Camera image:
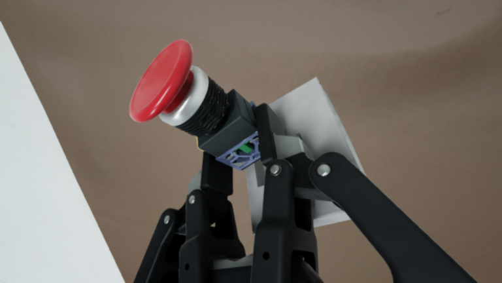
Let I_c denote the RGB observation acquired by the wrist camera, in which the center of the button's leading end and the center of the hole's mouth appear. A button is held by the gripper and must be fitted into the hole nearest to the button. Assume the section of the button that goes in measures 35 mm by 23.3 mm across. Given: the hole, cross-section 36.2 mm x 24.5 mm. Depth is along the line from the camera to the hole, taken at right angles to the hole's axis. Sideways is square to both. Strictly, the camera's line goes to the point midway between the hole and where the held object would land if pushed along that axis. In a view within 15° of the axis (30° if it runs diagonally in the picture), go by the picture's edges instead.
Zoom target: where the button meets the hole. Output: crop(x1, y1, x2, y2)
crop(150, 20, 400, 270)
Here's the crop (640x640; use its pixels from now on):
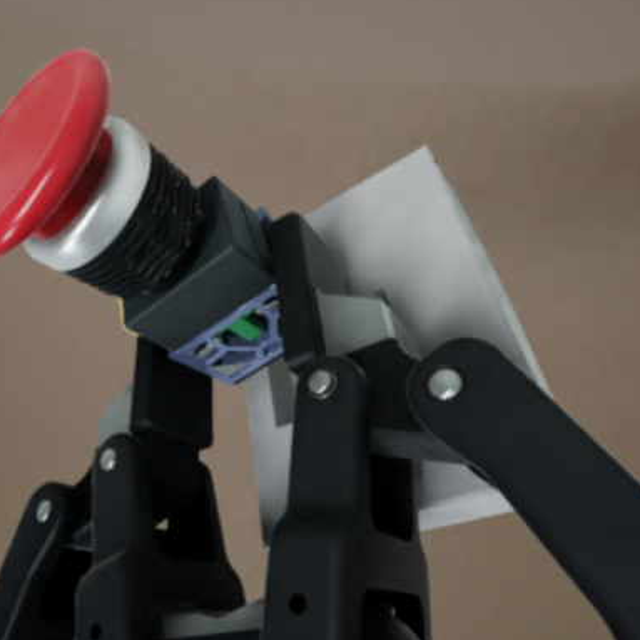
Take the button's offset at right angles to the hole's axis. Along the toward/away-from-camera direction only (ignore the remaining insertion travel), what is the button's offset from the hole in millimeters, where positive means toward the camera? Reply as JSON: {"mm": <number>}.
{"mm": -20}
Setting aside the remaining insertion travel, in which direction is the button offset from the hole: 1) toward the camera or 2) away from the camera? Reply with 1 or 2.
2
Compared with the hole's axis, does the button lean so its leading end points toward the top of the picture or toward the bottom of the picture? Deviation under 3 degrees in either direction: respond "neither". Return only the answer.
neither
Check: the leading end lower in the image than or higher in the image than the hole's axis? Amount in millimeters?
0 mm
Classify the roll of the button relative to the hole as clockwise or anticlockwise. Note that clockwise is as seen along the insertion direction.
anticlockwise
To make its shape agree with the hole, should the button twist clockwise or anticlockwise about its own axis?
clockwise
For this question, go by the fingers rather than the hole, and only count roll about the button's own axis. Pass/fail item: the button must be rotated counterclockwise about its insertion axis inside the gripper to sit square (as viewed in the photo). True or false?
False
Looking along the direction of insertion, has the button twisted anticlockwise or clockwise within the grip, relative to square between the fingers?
anticlockwise
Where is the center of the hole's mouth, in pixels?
(329, 358)
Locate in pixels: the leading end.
(276, 322)
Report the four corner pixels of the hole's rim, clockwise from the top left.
(264, 343), (383, 287), (412, 378), (276, 428)
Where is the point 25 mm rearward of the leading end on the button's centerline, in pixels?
(217, 282)
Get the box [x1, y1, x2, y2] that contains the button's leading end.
[221, 258, 343, 386]
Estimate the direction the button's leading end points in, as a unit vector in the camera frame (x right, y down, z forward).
[0.59, 0.39, 0.71]
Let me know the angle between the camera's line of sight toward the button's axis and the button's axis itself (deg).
43
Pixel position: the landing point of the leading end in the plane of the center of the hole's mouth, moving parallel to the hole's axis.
(279, 324)
